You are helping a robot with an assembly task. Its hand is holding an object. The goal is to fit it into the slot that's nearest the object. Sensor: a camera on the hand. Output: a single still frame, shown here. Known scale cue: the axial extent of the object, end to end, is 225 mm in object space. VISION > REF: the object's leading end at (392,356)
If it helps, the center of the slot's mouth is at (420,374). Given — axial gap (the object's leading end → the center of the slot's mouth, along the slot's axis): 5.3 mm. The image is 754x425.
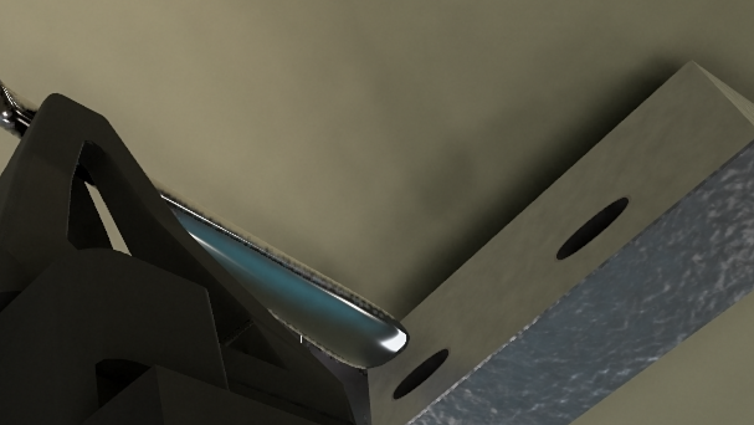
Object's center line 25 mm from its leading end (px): (318,308)
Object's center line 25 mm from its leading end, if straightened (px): (309,303)
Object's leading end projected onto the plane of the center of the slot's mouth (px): (410,367)
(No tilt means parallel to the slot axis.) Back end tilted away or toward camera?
toward
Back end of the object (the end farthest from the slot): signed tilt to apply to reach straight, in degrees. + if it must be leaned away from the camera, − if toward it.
12°
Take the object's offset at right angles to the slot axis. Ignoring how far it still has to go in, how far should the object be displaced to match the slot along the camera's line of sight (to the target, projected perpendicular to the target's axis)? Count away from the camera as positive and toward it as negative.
-5.5 mm
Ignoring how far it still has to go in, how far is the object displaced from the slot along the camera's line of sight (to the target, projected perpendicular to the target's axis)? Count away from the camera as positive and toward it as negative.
+5.5 mm
